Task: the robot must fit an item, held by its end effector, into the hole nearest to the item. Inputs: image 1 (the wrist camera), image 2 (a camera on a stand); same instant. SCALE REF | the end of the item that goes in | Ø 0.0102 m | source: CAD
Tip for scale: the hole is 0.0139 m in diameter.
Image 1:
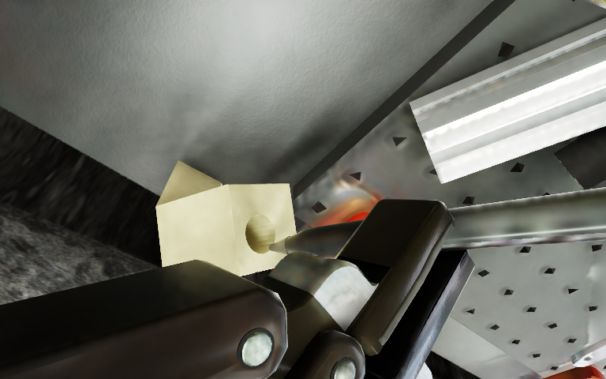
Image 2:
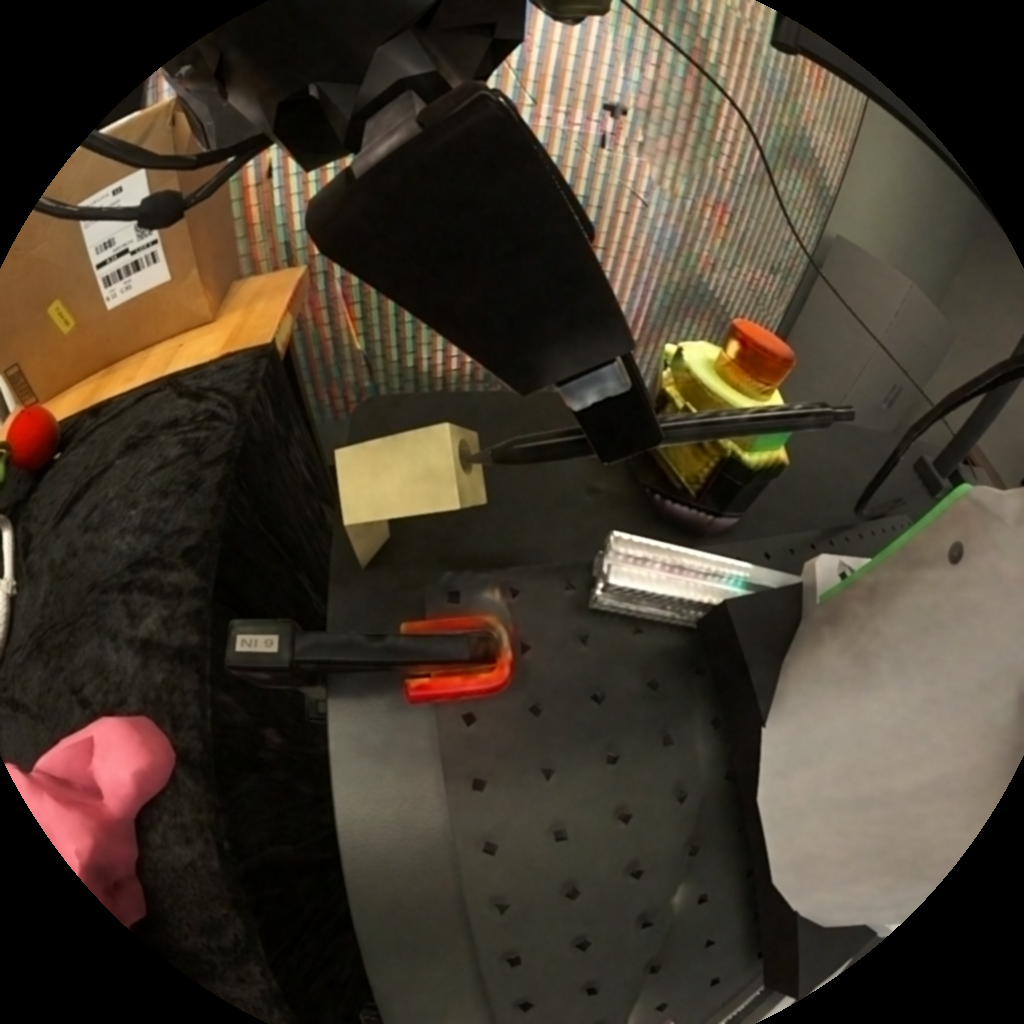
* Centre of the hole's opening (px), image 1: [260, 233]
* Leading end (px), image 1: [271, 247]
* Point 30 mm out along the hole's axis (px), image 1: [326, 223]
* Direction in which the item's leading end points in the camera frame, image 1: [-0.73, 0.17, 0.66]
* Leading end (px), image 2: [466, 460]
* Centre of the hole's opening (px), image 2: [465, 456]
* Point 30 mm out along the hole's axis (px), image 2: [545, 443]
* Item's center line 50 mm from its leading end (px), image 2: [608, 438]
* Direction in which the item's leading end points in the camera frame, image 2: [-0.96, 0.12, 0.26]
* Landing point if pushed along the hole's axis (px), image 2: [461, 461]
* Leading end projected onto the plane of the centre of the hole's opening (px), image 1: [266, 248]
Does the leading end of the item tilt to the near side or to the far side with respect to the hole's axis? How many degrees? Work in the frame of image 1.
0°
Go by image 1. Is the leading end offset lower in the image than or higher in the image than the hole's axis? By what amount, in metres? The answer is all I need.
Lower, 0.0053 m
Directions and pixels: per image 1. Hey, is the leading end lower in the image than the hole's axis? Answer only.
Yes
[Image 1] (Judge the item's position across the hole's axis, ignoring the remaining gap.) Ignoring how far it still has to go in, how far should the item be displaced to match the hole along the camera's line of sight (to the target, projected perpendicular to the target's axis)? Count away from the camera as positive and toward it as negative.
-2.0 mm
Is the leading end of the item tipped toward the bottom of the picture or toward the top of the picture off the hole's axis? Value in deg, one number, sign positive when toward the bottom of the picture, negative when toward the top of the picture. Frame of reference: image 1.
-1
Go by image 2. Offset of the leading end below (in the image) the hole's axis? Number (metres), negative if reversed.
0.0013
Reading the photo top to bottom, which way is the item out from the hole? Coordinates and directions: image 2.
Toward the bottom
